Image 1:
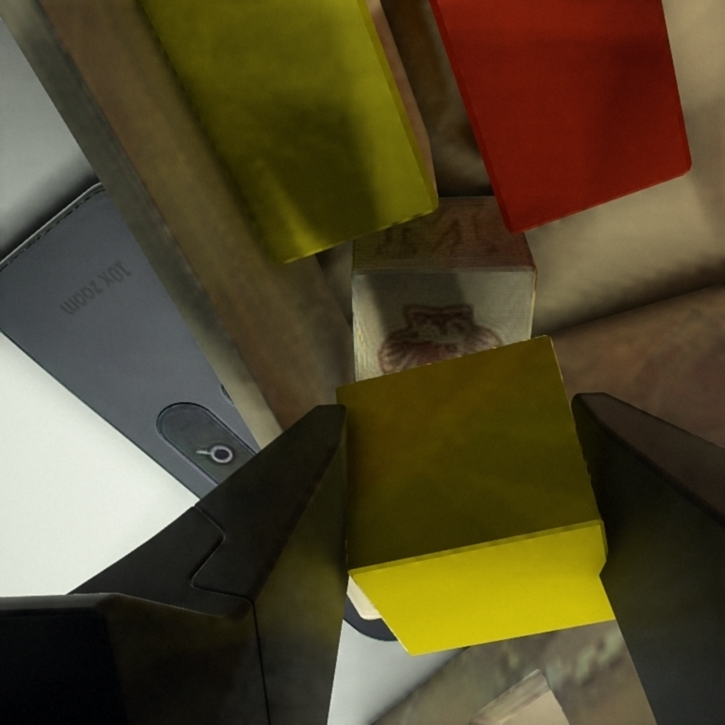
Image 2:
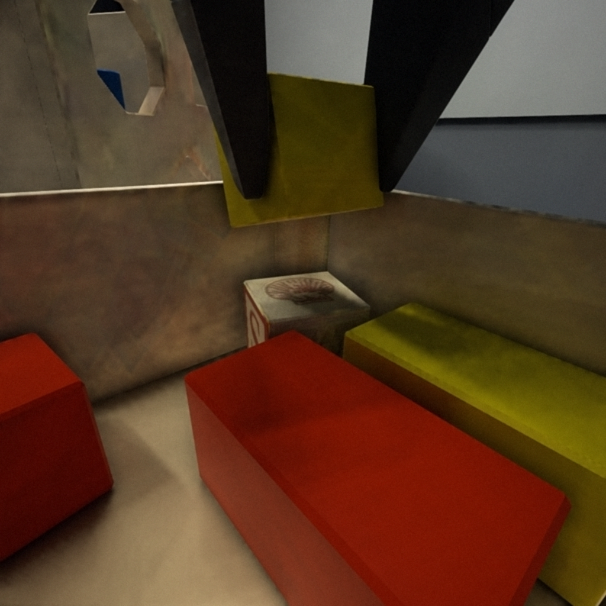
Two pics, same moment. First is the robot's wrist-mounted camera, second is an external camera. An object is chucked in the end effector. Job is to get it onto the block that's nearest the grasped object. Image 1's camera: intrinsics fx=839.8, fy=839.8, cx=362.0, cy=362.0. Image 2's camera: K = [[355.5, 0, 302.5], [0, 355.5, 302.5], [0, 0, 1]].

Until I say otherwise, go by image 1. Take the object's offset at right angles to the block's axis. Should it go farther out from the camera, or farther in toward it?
Farther out from the camera, 2.5 mm.
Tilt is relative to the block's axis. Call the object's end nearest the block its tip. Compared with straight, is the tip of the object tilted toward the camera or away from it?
The tip is tilted 15° toward the camera.
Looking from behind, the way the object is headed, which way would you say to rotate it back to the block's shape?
Clockwise.
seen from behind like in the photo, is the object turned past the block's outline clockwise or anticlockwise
anticlockwise
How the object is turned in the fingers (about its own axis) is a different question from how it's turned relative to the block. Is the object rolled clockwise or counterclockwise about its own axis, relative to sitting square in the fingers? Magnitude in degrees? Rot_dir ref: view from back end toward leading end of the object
Counterclockwise, 14°
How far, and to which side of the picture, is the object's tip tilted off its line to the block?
2° to the left
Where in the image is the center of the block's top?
(442, 345)
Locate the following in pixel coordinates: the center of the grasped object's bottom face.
(461, 418)
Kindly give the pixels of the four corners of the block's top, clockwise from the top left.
(349, 271), (539, 267), (524, 412), (356, 415)
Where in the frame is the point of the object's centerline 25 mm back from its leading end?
(490, 582)
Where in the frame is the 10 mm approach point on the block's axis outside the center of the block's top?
(446, 382)
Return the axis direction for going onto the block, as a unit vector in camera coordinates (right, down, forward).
[0.01, -0.59, 0.81]
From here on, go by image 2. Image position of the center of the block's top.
(302, 292)
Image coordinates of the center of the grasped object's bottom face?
(304, 217)
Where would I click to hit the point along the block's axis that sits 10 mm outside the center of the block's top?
(303, 259)
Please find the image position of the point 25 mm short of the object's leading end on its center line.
(290, 113)
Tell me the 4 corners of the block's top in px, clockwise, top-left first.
(242, 280), (328, 270), (372, 305), (267, 322)
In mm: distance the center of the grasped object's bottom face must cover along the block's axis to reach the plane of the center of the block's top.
22.3 mm
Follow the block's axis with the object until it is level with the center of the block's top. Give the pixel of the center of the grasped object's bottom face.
(302, 296)
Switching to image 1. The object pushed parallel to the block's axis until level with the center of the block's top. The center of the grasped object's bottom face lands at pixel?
(449, 332)
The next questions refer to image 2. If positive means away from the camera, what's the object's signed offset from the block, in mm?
-2.9 mm
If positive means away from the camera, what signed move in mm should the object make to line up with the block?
+2.9 mm
